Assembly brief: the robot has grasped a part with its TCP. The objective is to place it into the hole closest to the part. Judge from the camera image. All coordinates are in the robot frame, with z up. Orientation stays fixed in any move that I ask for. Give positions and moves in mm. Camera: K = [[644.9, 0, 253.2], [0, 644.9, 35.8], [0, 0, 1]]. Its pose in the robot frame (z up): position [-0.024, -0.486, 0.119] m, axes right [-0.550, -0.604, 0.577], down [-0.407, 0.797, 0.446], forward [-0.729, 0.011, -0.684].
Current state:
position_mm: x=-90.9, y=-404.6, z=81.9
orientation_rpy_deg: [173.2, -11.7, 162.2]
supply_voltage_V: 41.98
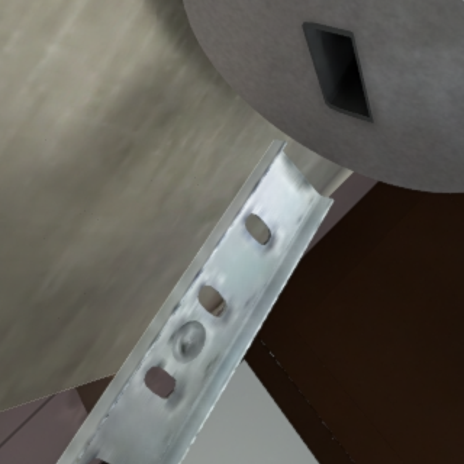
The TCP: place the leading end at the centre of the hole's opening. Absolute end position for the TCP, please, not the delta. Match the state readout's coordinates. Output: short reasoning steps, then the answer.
Now at x=-90.9, y=-404.6, z=81.9
Move by x=1.0, y=-16.7, z=-5.6
x: -90.9 + 1.0 = -89.9
y: -404.6 - 16.7 = -421.3
z: 81.9 - 5.6 = 76.3
So: x=-89.9, y=-421.3, z=76.3
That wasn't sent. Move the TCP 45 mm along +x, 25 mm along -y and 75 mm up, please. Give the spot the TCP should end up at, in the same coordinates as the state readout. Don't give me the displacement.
x=-45.9, y=-429.6, z=156.9
